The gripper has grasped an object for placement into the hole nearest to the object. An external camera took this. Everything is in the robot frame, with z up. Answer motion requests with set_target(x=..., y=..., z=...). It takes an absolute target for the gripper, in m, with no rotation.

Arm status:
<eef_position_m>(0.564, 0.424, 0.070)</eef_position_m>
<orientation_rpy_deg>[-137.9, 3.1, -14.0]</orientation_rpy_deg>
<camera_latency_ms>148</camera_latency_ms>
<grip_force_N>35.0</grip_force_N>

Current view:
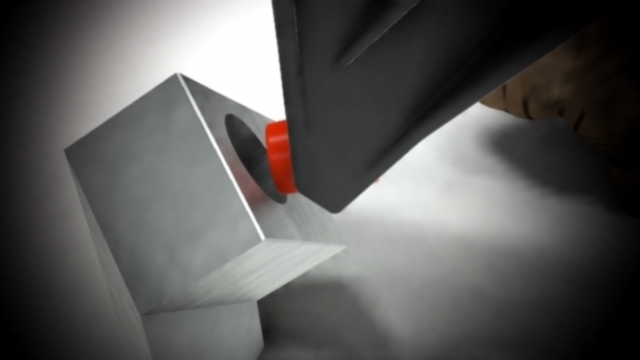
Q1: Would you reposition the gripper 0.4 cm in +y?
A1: set_target(x=0.564, y=0.428, z=0.070)
